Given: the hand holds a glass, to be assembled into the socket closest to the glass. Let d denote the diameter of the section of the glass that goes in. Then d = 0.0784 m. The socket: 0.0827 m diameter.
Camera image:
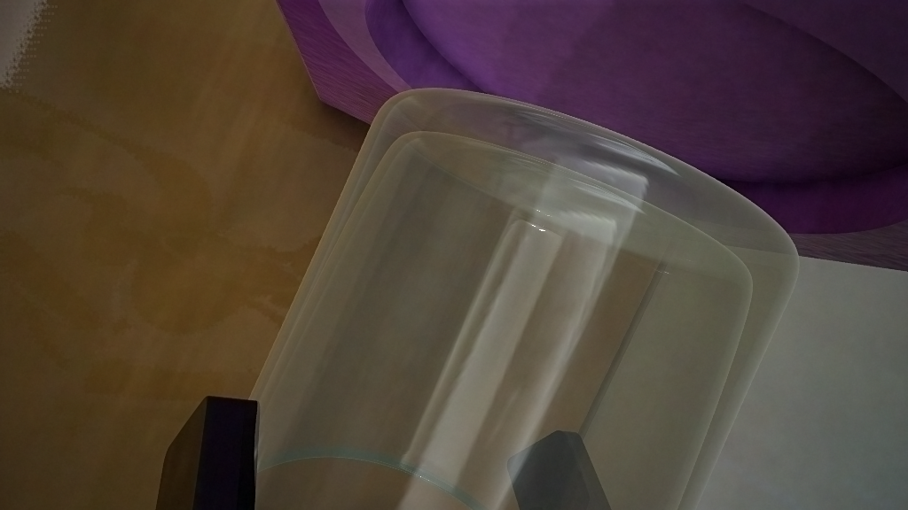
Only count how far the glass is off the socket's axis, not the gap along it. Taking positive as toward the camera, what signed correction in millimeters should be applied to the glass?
+12.2 mm
